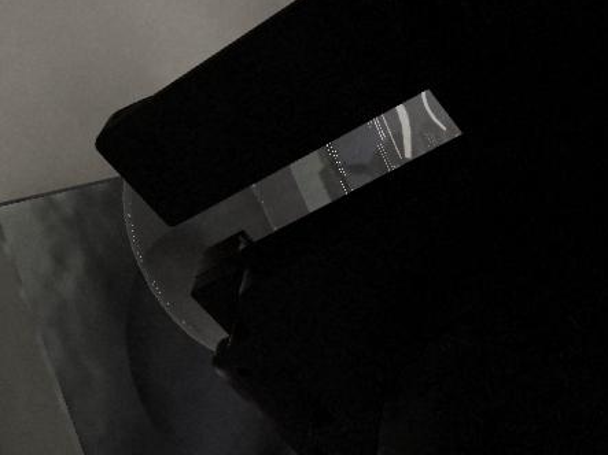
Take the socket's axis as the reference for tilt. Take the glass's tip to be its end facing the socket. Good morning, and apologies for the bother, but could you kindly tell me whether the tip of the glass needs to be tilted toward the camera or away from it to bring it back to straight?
Away

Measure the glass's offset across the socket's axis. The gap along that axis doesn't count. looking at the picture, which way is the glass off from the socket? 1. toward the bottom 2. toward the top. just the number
2

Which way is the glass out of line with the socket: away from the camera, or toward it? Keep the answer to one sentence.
It is out of line away from the camera.

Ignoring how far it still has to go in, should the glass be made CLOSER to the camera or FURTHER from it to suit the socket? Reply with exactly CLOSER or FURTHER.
CLOSER

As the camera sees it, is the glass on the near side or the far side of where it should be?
the far side
